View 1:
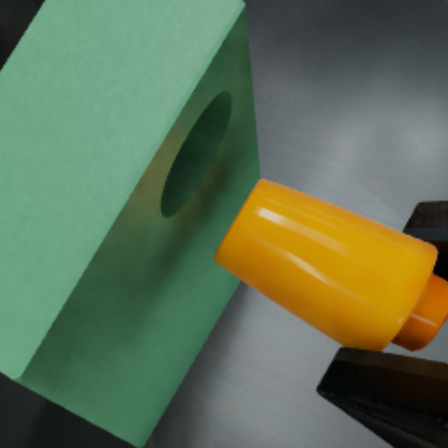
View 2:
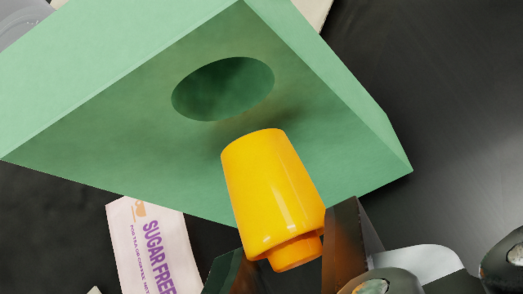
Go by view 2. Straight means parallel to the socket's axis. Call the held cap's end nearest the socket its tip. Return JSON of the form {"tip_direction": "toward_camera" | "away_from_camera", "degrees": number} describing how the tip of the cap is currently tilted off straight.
{"tip_direction": "toward_camera", "degrees": 7.7}

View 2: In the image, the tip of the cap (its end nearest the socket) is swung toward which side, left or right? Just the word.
left

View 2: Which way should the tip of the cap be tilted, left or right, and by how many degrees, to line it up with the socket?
Right, 2.6 degrees

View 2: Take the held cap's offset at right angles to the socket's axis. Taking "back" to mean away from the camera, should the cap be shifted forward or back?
forward

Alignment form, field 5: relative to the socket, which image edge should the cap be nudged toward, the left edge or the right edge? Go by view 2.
Left edge
